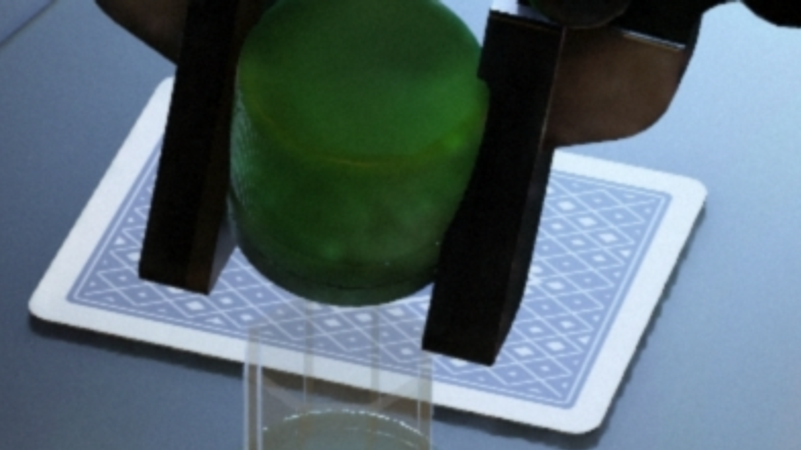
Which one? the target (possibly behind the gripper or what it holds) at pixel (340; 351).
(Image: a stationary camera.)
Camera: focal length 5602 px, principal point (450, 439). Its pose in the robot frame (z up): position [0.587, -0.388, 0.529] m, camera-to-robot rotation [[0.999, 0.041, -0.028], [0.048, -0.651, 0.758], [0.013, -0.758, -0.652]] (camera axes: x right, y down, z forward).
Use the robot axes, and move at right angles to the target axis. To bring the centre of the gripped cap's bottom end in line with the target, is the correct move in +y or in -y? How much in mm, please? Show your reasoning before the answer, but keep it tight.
Move right ≈ -0.8 mm, along [1.00, 0.06, 0.00]
Move away from the camera ≈ -4.8 mm, along [-0.06, 1.00, 0.00]
y: -0.8 × 0.06 + -4.8 × 1.0 = -4.8 mm
=> -y, 4.8 mm

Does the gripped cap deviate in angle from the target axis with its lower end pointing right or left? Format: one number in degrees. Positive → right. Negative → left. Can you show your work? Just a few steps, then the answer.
Lower end at (347, 209)
20 mm back along its center line: (362, 88)
If it were straight, that would be at (347, 50)
The difference has a component of 14.7 px right
At about 10.13 px/mm, that's 14.7 / 10.13 = 1.5 mm
Its top leans asin(1.5 / 20) = 4° that way, so its lower end points left
=> -4

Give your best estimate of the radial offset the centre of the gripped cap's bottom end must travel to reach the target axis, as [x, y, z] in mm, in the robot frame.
[-0.5, -4.9, 0.0]

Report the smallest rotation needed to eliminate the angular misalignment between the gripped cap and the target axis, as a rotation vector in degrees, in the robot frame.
[-15, -5, 0]

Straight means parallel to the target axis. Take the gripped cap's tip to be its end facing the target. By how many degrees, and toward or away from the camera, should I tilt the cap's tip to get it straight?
15 degrees, toward the camera.

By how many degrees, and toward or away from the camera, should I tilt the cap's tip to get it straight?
15 degrees, toward the camera.

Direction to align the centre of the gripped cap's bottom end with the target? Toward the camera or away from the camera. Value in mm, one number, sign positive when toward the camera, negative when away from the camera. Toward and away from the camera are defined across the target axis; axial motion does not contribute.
4.8

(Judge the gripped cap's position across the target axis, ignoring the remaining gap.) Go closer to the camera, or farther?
Closer.

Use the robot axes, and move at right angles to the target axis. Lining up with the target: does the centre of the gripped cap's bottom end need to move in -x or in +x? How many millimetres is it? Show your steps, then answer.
Move right ≈ -0.8 mm, along [1.00, 0.06, 0.00]
Move away from the camera ≈ -4.8 mm, along [-0.06, 1.00, 0.00]
x: -0.8 × 1.0 + -4.8 × -0.06 = -0.5 mm
=> -x, 0.5 mm

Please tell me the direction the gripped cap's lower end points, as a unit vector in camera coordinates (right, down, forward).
[-0.09, 0.56, 0.82]

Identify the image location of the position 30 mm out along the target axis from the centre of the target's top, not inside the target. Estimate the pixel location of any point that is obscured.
(339, 118)

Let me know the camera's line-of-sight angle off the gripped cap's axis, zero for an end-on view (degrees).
37 degrees

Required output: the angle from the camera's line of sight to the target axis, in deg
50 degrees

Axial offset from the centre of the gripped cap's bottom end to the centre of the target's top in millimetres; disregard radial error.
14.8 mm

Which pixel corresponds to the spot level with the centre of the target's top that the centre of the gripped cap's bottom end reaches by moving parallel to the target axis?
(347, 321)
